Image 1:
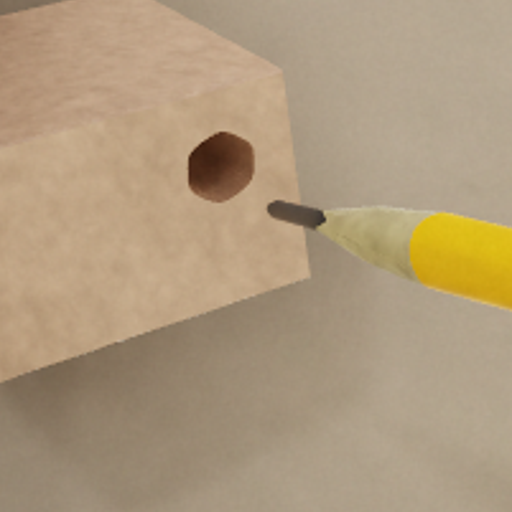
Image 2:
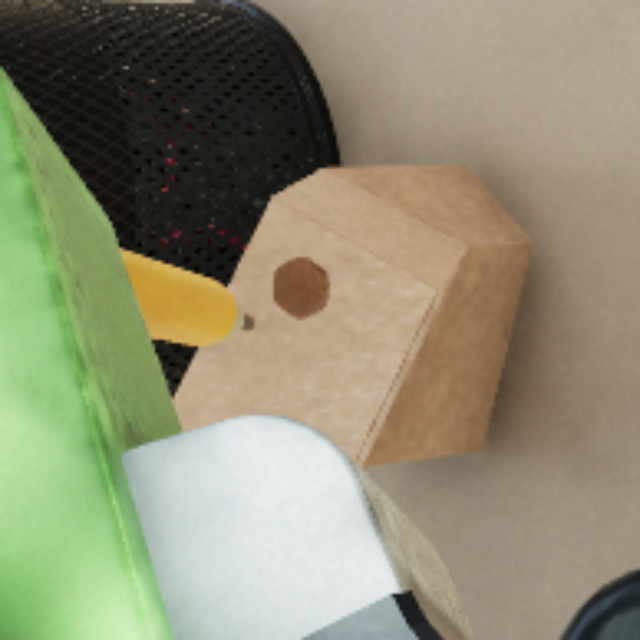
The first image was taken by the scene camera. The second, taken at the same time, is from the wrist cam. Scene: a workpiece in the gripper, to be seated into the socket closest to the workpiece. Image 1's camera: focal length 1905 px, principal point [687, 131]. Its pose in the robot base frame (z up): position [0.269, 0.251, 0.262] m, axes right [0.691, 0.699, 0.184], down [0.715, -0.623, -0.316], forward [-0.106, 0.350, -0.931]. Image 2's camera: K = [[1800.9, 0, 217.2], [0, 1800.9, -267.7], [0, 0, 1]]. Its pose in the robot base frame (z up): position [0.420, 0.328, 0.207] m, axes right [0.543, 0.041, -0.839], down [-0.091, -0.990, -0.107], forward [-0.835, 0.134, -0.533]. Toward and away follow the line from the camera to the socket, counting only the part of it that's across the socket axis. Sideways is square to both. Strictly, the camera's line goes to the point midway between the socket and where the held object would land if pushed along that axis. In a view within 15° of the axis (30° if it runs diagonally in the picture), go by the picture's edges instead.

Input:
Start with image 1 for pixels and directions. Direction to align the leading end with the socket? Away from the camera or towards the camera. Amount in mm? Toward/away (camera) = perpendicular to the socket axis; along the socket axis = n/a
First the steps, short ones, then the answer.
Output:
Image 1: leading end at [269, 207], socket at [221, 167]
Image 2: leading end at [249, 323], socket at [301, 287]
Let g be the gap along the axis, d the offset away from image 1's camera, and s the offset downward in image 1
s ≈ 0.7 mm
In image 1 it looks 6.2 mm out along the axis: 0.51 g + 0.86 d = 6.2
In image 2 it looks 7.9 mm out along the axis: 0.23 g - 0.88 d + 0.41 s = 7.9
Solving: g = 18.6 mm, d = -3.8 mm
=> Away, 3.8 mm
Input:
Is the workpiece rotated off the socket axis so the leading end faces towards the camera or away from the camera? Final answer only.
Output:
Towards
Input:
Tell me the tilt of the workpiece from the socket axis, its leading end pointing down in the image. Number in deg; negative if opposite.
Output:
12
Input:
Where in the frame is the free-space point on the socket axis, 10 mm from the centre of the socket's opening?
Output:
[262, 194]
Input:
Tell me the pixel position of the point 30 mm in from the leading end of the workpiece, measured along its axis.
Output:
[470, 258]
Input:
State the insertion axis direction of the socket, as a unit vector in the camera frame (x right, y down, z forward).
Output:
[-0.61, -0.27, 0.74]
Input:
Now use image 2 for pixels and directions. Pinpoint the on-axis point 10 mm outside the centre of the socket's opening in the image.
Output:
[287, 299]
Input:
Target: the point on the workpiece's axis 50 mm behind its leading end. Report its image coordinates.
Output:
[152, 298]
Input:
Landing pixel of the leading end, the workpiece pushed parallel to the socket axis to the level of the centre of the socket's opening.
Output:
[277, 299]
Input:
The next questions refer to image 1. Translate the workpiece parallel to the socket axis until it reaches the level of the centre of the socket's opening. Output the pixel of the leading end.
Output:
[192, 156]
